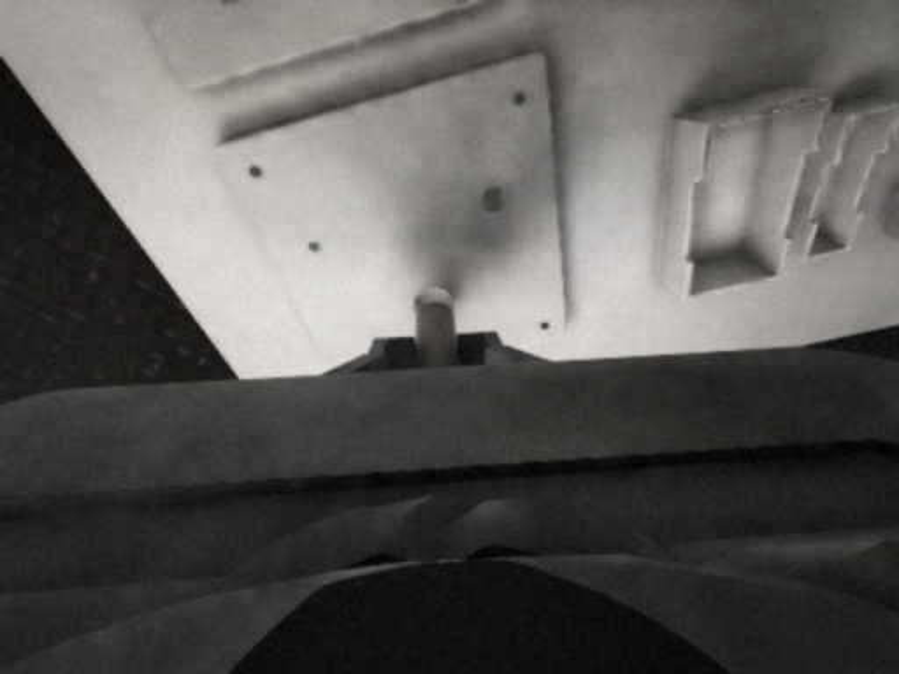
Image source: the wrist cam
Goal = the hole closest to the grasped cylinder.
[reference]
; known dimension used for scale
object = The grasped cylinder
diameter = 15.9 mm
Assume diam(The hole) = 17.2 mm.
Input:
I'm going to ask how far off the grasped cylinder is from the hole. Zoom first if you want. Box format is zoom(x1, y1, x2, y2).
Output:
zoom(360, 210, 540, 390)
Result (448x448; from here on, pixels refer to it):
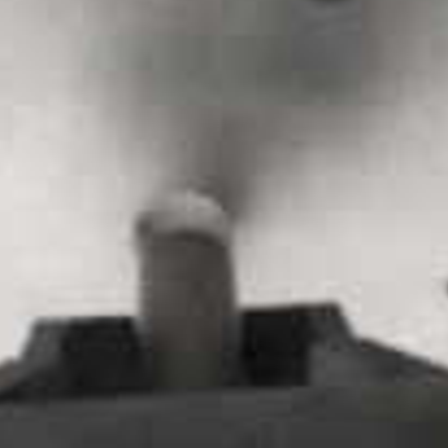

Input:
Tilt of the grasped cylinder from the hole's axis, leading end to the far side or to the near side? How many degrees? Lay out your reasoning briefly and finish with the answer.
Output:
If it were straight, the grasped cylinder would be seen about 32° from end-on
It's seen about 34° from end-on
Its back end leans 34 - 32 = 2° to the far side, so its leading end points to the near side
Answer: Near side, 2°

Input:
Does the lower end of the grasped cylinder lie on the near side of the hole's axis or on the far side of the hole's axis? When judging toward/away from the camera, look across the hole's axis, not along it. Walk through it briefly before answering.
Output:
Leading end at [185, 267], hole at [183, 239]
Gap along the axis ≈ 6.7 mm
Pushed straight in, it lands at [184, 246]
Its miss has a component of 7.9 px to the far side
Scale that way ≈ 5.06 px/mm
Offset = 7.9 / 5.06 = 1.6 mm
Answer: Far side
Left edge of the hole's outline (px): [133, 242]
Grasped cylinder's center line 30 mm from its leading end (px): [192, 387]
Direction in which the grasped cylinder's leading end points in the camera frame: [-0.06, -0.60, 0.80]
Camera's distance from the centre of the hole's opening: 16.6 cm
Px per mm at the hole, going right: 5.8
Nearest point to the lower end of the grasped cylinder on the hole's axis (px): [185, 259]
